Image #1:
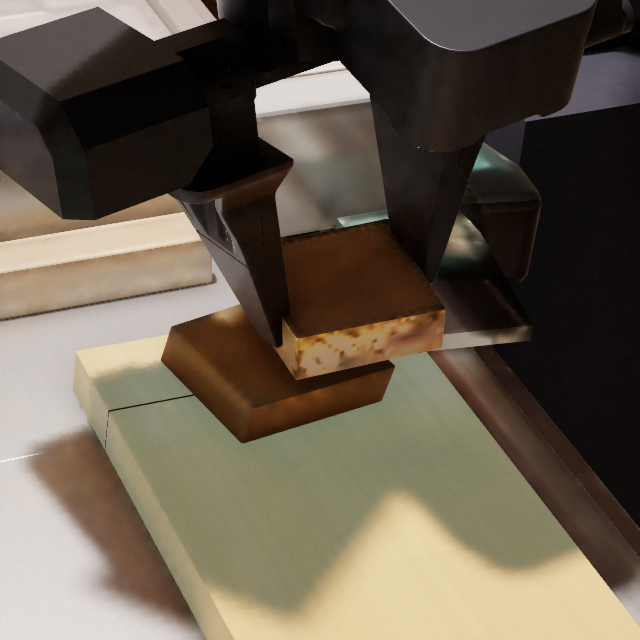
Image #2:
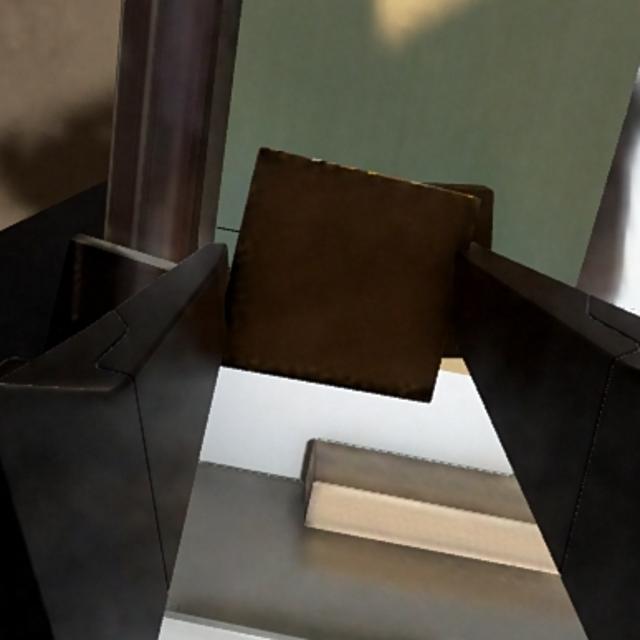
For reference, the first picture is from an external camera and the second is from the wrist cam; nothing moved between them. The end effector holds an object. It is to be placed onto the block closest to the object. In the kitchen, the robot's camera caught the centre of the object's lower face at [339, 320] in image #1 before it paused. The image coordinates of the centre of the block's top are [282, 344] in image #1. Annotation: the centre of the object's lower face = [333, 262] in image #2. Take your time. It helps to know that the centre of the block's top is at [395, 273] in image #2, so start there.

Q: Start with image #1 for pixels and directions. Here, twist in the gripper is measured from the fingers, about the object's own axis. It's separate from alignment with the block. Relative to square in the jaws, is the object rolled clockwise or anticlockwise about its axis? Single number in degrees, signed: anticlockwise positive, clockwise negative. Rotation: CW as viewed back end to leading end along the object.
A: -14.6
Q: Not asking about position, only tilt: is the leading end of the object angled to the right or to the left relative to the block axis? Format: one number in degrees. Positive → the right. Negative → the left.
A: 3.8
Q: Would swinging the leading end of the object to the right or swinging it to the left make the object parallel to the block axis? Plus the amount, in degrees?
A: left, 3.8°
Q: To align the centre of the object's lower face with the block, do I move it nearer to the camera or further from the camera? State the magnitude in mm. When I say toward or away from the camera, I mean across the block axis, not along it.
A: nearer, 4.2 mm
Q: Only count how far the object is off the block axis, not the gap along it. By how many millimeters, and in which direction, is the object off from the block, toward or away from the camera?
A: 4.2 mm away from the camera
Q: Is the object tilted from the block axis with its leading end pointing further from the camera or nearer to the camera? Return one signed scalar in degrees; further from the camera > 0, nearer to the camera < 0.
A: 1.3
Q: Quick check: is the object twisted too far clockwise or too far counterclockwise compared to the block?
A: clockwise
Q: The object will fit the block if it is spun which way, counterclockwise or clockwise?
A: counterclockwise
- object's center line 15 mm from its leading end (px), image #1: [340, 276]
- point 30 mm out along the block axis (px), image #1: [290, 257]
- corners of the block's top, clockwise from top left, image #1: [168, 324], [303, 280], [397, 364], [258, 414]
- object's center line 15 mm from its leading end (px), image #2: [339, 291]
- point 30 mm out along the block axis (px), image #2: [415, 337]
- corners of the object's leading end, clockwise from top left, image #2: [257, 143], [463, 191], [405, 373], [215, 332]
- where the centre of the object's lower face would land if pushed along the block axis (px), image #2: [333, 250]
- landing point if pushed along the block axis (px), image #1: [337, 341]
